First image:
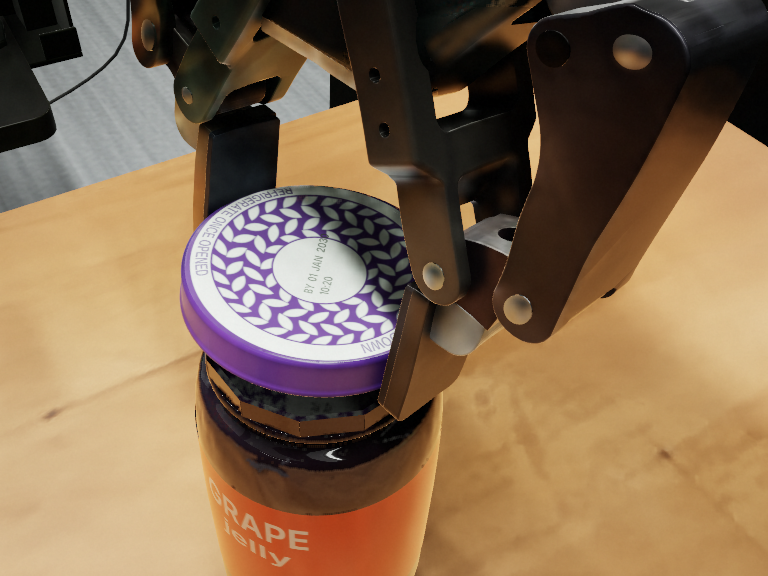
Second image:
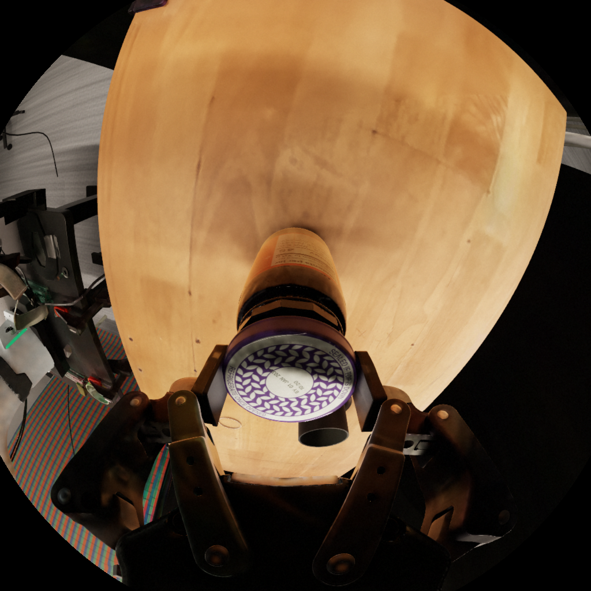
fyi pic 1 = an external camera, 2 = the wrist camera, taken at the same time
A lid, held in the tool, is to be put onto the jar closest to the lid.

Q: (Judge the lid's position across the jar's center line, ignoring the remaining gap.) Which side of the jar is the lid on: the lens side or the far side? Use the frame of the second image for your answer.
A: the far side
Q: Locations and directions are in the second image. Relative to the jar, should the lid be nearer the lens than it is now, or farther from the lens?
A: Nearer
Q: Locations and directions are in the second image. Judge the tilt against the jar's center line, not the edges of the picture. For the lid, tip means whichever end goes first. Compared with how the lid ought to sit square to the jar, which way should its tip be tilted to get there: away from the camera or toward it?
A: Toward it
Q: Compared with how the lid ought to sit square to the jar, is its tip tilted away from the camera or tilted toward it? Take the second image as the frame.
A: Away from the camera
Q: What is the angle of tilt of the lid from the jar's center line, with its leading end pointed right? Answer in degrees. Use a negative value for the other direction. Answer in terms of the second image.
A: -1
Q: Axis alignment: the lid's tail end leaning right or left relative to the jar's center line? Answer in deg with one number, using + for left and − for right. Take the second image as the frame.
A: -1
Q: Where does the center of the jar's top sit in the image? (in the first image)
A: [319, 326]
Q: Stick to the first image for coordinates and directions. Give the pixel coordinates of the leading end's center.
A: [317, 294]
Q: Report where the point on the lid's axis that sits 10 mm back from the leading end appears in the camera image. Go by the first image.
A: [320, 264]
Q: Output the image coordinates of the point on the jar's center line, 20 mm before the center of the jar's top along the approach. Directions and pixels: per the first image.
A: [318, 272]
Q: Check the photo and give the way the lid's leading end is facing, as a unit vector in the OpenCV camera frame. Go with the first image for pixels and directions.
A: [-0.13, 0.73, 0.67]
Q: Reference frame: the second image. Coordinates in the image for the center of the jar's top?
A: [290, 352]
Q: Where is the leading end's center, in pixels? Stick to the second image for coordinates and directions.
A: [290, 371]
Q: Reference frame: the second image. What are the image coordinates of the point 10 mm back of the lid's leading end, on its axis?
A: [289, 386]
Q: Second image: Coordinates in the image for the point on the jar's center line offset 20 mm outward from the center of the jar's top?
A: [288, 381]
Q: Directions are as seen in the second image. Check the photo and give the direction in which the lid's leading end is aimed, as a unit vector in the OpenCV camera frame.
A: [0.01, -0.43, 0.90]
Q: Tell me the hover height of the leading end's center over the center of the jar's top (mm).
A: 13 mm
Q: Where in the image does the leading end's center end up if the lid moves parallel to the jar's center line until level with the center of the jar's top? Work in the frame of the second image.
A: [290, 353]
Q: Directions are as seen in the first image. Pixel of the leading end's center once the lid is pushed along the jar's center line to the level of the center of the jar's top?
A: [318, 328]
